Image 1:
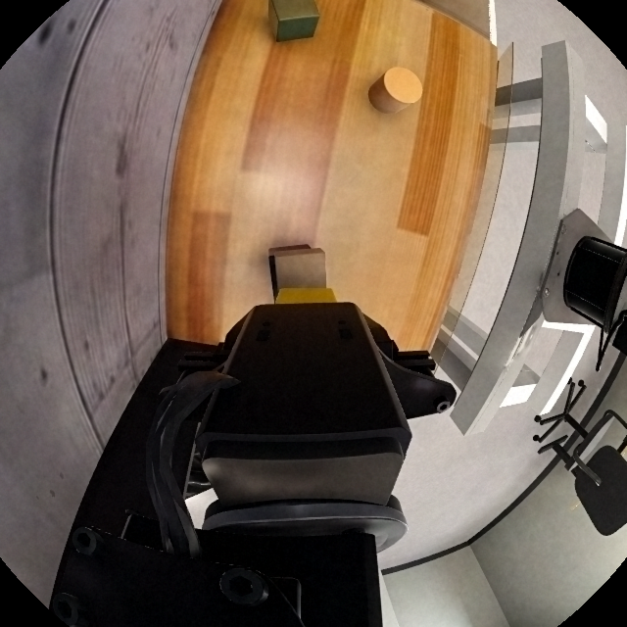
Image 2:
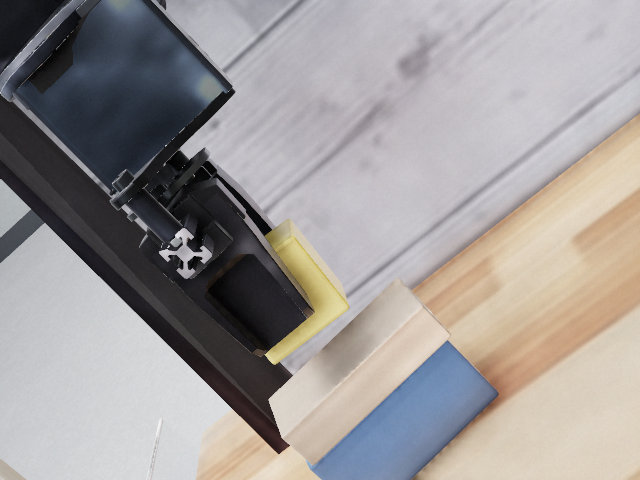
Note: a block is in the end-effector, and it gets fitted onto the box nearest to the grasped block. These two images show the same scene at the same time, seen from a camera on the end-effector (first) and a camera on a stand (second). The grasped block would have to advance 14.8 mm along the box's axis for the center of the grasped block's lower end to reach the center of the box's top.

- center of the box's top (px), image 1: [303, 304]
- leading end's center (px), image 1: [306, 314]
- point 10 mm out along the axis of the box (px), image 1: [305, 310]
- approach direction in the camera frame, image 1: [-0.15, -0.40, 0.90]
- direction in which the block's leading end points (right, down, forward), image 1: [-0.03, -0.31, 0.95]
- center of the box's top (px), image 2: [341, 354]
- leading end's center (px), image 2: [309, 324]
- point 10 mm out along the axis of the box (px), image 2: [320, 333]
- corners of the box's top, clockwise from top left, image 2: [267, 399], [397, 275], [422, 304], [280, 438]
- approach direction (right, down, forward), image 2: [0.66, 0.67, 0.33]
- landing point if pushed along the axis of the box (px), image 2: [340, 354]
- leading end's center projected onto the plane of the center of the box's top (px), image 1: [303, 304]

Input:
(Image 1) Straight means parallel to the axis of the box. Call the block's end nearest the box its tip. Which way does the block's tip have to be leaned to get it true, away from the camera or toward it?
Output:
Toward

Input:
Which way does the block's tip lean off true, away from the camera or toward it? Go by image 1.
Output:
Away

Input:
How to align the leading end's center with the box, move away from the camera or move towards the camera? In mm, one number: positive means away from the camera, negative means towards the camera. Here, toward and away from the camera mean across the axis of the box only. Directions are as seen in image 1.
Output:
-0.1

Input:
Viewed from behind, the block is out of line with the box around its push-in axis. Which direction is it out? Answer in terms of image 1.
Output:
Clockwise

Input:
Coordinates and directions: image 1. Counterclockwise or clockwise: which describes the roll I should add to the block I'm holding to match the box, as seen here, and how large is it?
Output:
Counterclockwise, 3°.

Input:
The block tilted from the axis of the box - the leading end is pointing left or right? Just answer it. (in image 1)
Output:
right
